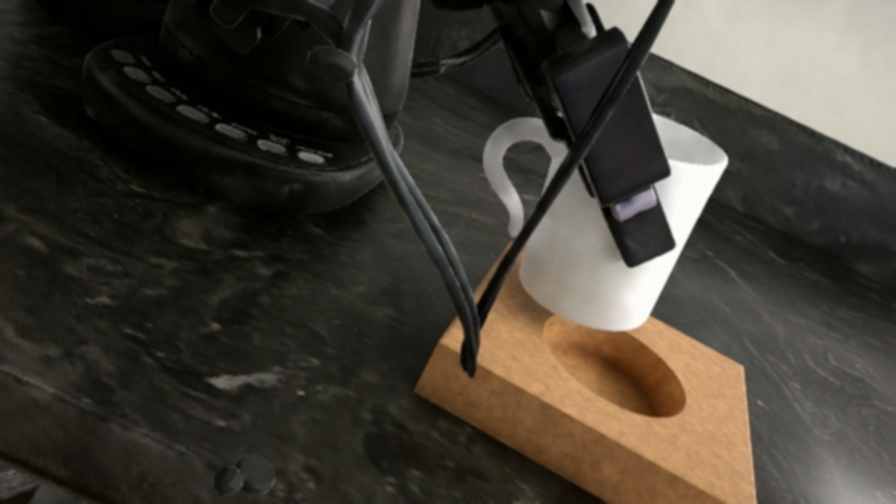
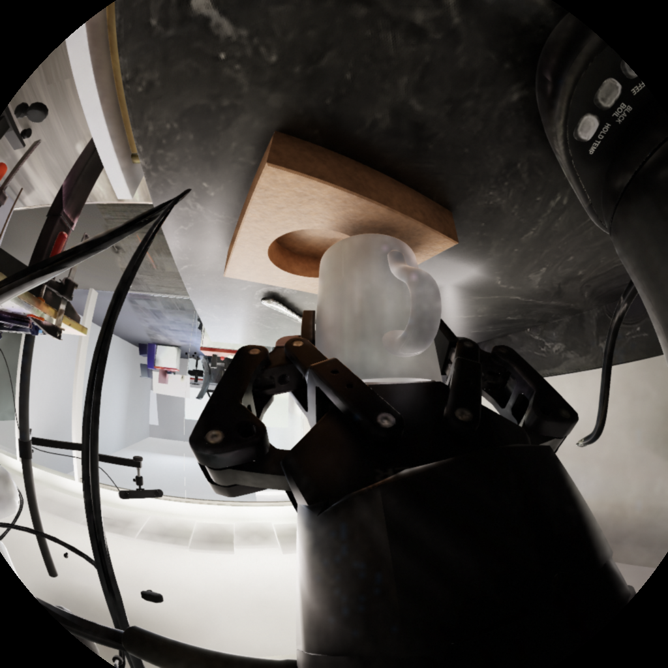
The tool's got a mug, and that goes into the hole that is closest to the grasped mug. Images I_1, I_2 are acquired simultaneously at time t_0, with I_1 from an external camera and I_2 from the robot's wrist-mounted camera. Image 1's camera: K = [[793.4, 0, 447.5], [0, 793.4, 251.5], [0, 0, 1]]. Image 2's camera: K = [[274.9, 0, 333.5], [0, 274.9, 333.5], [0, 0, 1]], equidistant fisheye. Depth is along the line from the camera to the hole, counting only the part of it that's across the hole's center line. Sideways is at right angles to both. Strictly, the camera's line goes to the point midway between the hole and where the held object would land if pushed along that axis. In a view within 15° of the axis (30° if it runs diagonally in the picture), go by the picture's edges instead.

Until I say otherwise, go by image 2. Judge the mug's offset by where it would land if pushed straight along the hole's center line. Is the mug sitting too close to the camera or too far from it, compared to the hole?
Too close

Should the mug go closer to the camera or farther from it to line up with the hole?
Farther

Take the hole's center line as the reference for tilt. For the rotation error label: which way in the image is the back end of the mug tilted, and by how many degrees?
Right, 2°

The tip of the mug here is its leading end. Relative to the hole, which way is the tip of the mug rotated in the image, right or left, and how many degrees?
Left, 2 degrees

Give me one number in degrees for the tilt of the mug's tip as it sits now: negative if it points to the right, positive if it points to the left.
+2°

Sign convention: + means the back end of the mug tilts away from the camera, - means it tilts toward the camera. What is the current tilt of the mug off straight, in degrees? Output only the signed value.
-8

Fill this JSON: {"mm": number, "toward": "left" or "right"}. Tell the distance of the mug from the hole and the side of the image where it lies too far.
{"mm": 35, "toward": "right"}

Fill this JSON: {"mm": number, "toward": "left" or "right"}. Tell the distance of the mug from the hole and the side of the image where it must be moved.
{"mm": 35, "toward": "left"}
